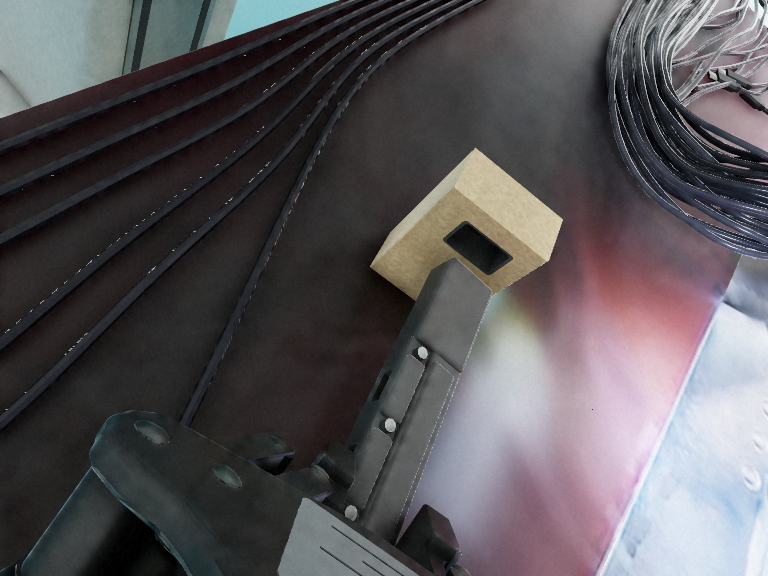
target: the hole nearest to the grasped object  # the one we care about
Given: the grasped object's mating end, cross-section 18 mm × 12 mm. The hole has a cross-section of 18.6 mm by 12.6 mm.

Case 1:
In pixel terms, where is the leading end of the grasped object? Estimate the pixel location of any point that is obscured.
[462, 279]
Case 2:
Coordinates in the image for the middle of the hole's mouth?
[477, 248]
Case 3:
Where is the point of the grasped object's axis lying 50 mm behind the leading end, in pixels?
[405, 410]
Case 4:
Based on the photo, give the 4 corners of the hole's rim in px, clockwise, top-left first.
[445, 240], [466, 222], [510, 257], [487, 273]
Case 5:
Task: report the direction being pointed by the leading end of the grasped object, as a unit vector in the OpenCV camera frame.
[0.38, -0.70, 0.60]
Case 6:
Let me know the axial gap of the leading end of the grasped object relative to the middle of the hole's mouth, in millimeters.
15.3 mm
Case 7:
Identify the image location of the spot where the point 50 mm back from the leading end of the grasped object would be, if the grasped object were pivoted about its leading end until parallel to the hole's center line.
[402, 410]
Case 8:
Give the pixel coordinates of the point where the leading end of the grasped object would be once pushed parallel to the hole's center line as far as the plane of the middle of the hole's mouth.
[477, 247]
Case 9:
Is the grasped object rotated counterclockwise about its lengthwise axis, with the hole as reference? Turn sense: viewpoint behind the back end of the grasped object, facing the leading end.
No
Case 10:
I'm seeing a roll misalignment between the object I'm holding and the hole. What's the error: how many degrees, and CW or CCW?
7° CW
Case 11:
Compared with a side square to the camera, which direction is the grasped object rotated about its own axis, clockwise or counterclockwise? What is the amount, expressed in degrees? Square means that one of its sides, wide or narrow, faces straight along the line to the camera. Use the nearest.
Clockwise, 28°
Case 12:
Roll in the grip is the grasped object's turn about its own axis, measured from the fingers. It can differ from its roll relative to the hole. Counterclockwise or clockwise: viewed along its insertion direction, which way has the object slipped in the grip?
It has slipped clockwise in the grip.
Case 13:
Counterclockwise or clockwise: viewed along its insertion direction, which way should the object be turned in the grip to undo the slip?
It should be turned counterclockwise in the grip.
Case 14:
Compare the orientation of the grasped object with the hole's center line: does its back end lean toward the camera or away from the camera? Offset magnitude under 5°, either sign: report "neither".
neither
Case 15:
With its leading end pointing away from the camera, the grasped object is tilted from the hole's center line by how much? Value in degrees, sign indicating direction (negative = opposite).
1
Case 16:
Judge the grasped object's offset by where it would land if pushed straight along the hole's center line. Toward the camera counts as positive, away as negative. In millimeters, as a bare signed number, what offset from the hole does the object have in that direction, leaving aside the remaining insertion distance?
0.8
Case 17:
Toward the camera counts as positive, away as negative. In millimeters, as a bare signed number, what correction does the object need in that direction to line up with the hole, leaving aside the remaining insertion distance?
-0.8
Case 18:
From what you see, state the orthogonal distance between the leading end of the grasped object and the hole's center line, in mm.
0.9 mm
